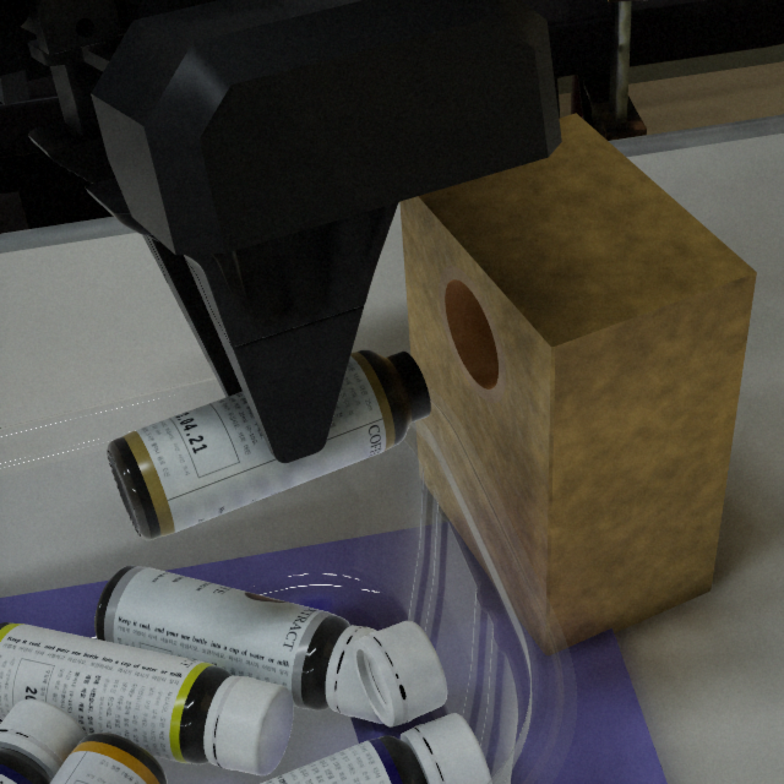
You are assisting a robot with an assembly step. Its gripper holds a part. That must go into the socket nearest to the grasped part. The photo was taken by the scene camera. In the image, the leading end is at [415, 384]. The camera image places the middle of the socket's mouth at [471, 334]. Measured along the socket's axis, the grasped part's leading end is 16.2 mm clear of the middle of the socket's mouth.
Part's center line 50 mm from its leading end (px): [210, 460]
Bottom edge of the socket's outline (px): [490, 389]
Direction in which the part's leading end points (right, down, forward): [0.90, -0.34, 0.28]
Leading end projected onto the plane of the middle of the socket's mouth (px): [478, 361]
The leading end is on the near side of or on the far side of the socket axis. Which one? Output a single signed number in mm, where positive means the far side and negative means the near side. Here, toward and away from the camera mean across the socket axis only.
1.7
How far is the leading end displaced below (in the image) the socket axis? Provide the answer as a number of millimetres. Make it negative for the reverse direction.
6.2
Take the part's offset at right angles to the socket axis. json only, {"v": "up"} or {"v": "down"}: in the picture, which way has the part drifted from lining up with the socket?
{"v": "down"}
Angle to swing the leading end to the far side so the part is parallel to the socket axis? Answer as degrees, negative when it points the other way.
0
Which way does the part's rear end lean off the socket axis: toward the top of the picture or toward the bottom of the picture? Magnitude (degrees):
0°
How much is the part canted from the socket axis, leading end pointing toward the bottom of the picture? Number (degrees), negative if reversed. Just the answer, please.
0
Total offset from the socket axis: 6.5 mm
